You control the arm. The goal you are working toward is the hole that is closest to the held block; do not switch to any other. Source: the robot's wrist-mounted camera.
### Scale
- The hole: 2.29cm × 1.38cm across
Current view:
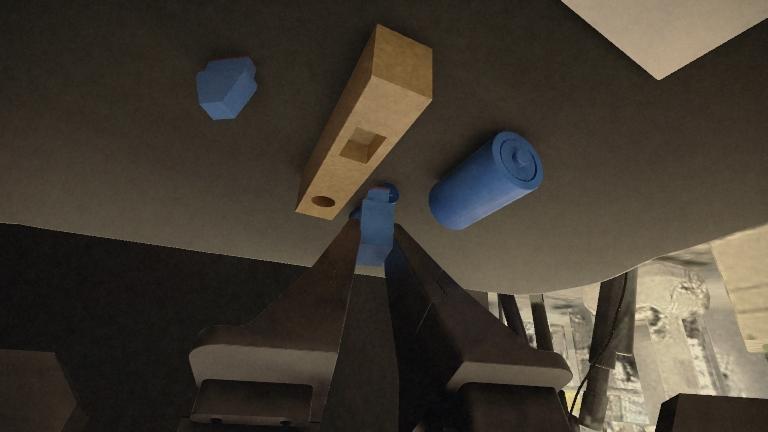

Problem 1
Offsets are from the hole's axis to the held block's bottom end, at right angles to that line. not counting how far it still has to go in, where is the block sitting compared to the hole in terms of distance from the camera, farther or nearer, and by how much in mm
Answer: farther, 4.0 mm
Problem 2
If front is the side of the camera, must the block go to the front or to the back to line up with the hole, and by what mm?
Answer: To the front, 4.0 mm.
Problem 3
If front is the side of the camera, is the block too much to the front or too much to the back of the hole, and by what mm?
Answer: Too much to the back, 4.0 mm.
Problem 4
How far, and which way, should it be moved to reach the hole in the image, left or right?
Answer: 7.9 mm left
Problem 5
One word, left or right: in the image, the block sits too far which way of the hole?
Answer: right
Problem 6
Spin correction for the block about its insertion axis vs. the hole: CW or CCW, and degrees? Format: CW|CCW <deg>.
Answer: CW 13
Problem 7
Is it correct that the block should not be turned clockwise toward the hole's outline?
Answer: No
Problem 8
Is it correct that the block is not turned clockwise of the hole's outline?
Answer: Yes
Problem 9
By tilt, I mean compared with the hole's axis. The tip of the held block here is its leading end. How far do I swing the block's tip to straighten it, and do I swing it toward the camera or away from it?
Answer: 3°, toward the camera
